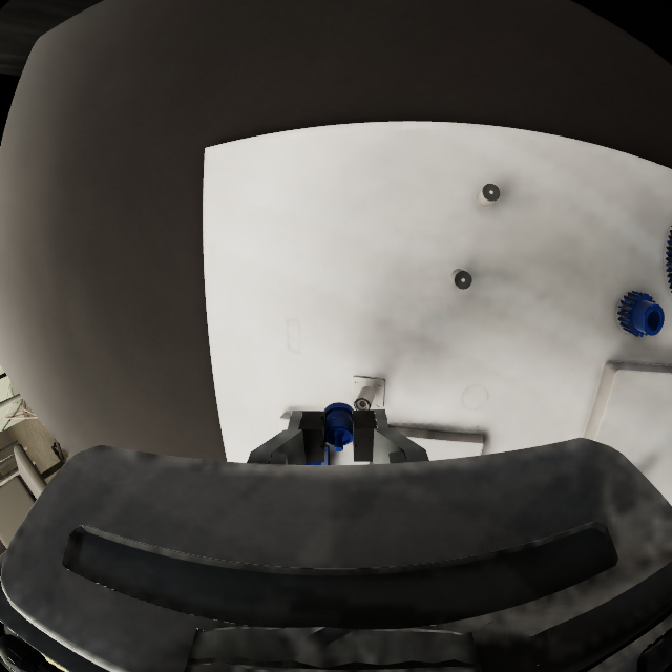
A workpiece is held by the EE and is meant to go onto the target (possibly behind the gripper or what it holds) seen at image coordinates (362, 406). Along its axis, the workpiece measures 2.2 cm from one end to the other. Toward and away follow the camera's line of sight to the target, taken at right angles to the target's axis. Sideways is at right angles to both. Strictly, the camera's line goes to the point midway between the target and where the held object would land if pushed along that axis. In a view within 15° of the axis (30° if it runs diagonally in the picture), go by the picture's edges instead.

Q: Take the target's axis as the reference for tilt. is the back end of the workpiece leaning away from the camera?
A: yes

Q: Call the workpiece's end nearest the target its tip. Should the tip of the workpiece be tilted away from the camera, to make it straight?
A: Yes

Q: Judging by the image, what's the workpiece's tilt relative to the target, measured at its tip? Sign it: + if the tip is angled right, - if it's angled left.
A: -19°

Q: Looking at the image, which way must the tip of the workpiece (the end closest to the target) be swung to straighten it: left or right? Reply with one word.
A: right
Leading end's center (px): (339, 413)
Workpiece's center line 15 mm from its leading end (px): (338, 437)
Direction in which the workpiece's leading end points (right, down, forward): [0.01, -0.51, 0.86]
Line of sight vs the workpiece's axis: 44°
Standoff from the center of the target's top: 11 mm
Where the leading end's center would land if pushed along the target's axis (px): (344, 403)
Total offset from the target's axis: 9 mm
